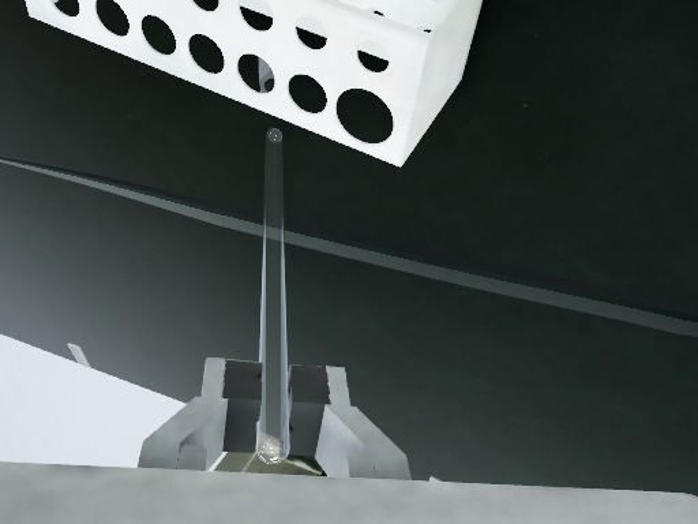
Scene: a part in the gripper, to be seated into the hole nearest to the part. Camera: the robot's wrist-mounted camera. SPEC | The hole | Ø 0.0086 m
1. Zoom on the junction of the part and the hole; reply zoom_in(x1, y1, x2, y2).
zoom_in(190, 50, 330, 190)
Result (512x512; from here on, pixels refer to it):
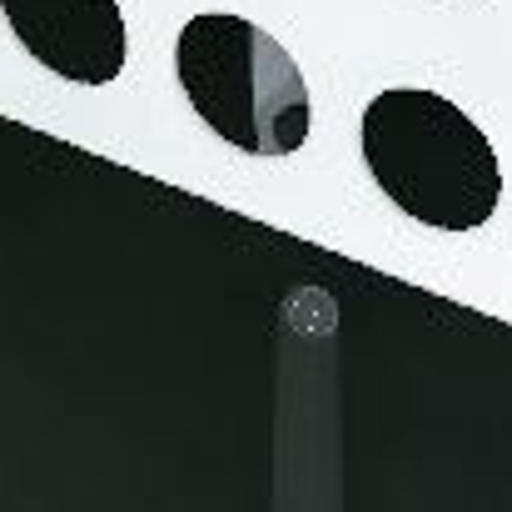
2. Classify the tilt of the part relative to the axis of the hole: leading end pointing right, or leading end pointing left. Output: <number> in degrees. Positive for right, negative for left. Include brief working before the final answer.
Leading end at x=308, y=307
50 mm back along its center line: x=307, y=476
If it were straight, that would be at x=317, y=468
The difference has a component of 10.5 px left
At about 8.85 px/mm, that's 10.5 / 8.85 = 1.2 mm
Its rear end leans asin(1.2 / 50) = 1° that way, so its leading end points right
=> +1
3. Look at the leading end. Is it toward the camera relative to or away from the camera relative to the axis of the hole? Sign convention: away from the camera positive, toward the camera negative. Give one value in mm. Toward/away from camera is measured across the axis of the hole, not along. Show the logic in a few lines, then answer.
Leading end at x=308, y=307, hole at x=300, y=130
Gap along the axis ≈ 75.8 mm
Pushed straight in, it lands at x=297, y=129
Its miss has a component of 1.3 px toward the camera
Scale that way ≈ 6.42 px/mm
Offset = 1.3 / 6.42 = 0.2 mm
=> -0.2
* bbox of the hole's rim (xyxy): [273, 102, 327, 157]
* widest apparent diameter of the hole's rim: 56 px
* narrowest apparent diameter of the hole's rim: 54 px
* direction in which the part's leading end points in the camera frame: [-0.09, -0.53, 0.84]
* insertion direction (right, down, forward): [-0.11, -0.52, 0.85]
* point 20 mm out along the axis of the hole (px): x=303, y=171
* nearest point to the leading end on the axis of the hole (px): x=311, y=308
